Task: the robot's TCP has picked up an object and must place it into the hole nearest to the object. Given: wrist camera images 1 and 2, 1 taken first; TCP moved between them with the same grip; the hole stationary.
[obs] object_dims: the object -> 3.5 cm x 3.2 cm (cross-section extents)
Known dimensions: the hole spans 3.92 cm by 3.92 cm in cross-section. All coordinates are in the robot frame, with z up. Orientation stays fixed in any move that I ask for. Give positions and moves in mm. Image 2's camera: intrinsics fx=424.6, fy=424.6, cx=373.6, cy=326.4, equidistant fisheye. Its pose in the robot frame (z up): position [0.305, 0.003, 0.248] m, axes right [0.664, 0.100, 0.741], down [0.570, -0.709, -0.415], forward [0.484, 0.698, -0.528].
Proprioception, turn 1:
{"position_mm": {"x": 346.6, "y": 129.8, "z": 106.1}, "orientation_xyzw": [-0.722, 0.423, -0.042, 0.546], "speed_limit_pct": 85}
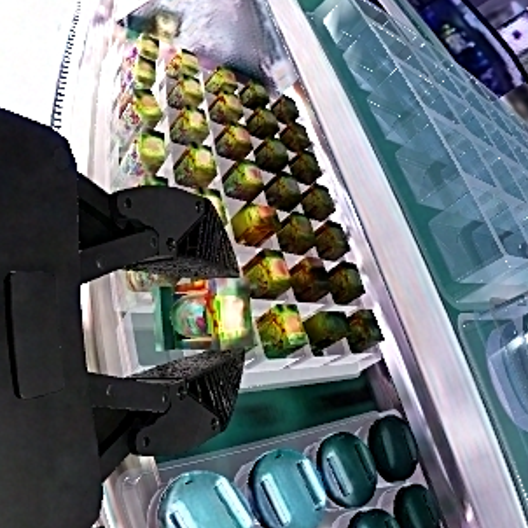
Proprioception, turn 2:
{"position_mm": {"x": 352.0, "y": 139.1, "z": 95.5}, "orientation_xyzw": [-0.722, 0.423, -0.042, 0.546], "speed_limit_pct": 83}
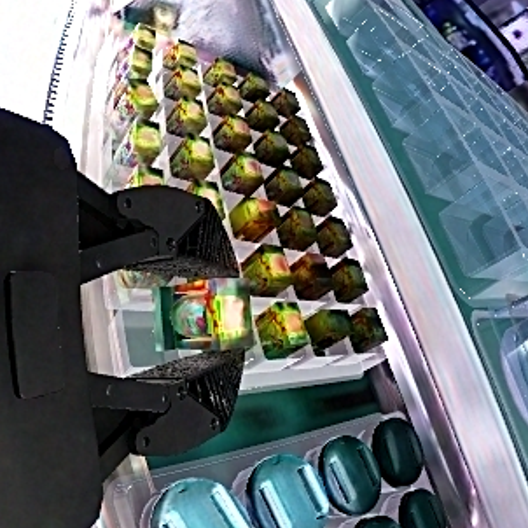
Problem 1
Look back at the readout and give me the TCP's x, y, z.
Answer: {"x": 352.0, "y": 139.1, "z": 95.5}
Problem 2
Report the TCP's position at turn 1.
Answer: {"x": 346.6, "y": 129.8, "z": 106.1}
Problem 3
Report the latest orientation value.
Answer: [-0.722, 0.423, -0.042, 0.546]
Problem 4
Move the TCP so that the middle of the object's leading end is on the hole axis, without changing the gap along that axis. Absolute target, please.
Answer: {"x": 349.2, "y": 136.4, "z": 95.5}
